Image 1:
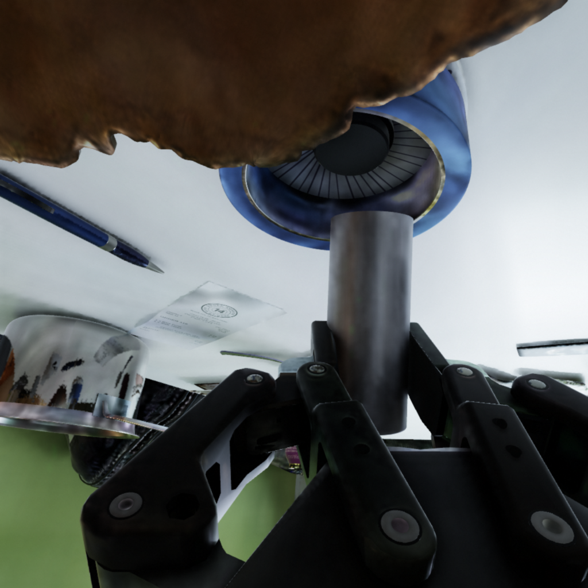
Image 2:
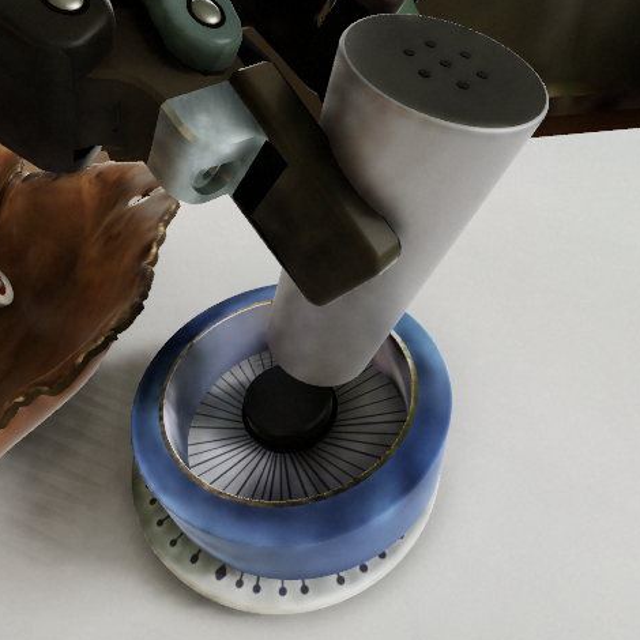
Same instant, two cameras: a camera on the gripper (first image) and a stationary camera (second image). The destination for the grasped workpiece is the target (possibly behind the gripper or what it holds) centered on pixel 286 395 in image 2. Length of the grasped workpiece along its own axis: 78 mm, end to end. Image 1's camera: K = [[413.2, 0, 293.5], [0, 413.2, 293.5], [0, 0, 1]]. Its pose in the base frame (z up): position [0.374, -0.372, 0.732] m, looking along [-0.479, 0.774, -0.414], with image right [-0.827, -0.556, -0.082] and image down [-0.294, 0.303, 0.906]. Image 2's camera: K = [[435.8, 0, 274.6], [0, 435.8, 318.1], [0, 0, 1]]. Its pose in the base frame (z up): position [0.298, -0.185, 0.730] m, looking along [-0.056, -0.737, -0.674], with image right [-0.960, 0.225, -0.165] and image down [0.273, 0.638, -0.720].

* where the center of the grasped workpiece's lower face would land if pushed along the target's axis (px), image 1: (371, 170)
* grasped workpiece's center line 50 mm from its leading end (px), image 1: (366, 349)
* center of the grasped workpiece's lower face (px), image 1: (371, 220)

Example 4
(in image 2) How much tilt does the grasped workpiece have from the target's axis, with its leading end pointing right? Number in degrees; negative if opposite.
-16.2

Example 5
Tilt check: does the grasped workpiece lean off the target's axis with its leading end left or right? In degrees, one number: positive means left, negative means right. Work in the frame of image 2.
16.2
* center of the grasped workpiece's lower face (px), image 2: (319, 336)
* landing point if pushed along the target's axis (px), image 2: (326, 389)
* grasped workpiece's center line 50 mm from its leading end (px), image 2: (378, 209)

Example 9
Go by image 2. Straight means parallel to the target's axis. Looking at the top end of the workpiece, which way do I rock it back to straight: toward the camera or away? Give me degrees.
Away from the camera, 16.1°

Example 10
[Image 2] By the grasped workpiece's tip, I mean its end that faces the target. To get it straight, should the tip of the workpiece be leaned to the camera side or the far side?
Lean it 16.1° to the camera side.
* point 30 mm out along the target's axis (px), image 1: (348, 214)
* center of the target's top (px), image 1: (350, 152)
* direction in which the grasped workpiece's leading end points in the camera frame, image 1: [0.04, -1.00, 0.03]
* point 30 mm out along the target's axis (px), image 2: (270, 332)
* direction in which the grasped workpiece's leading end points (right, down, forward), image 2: [-0.15, 0.54, 0.83]

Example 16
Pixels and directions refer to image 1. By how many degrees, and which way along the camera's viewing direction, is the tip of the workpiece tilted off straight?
22.7° toward the camera

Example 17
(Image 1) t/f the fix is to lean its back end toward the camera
true
